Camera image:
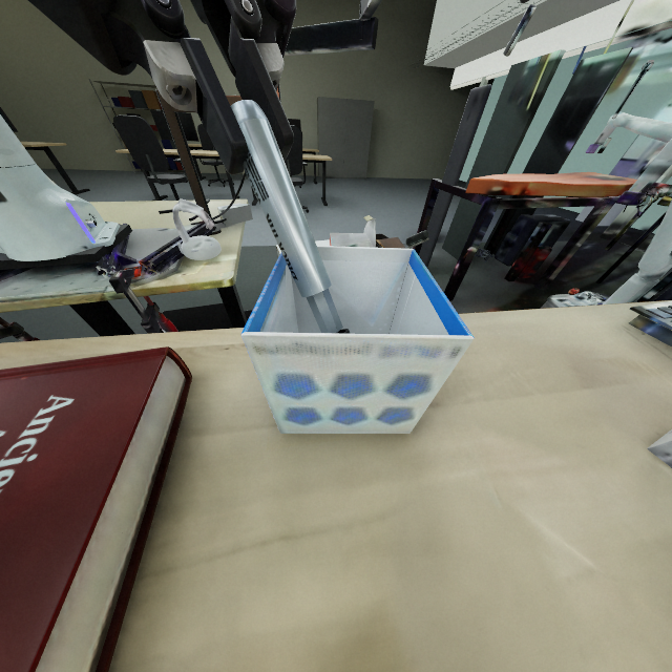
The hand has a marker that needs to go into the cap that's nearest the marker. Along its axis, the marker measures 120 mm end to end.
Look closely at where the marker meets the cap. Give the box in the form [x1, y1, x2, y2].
[260, 270, 370, 380]
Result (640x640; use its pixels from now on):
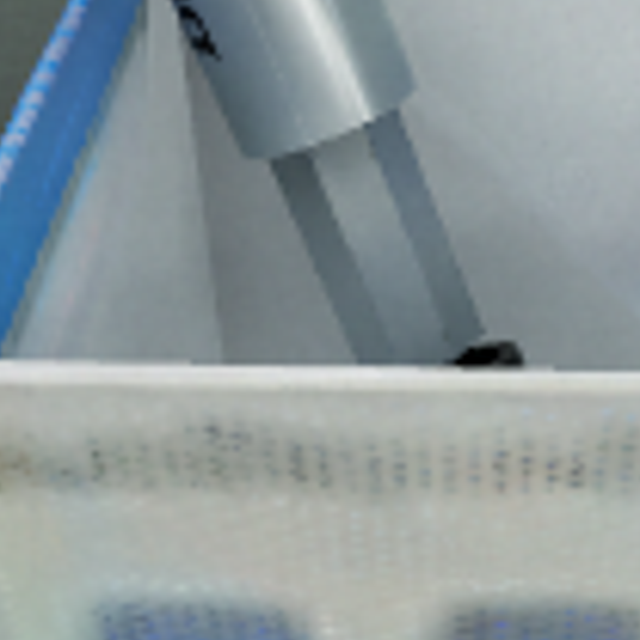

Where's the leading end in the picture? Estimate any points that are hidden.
(421, 349)

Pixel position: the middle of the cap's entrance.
(430, 377)

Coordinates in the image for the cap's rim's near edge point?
(436, 391)

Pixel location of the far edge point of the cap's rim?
(425, 364)

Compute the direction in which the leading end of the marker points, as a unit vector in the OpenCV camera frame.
[0.35, 0.85, 0.39]

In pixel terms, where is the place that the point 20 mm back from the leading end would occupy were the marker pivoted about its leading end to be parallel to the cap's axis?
(360, 192)

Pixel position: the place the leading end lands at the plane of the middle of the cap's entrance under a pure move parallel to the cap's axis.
(430, 372)

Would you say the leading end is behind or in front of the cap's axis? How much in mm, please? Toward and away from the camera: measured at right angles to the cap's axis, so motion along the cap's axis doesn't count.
Hard to tell from this view: probably between 6 mm in front and 10 mm behind. I'd look again from closer, or from another side.

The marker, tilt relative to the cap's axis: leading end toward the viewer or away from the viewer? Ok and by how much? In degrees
Away, 11°
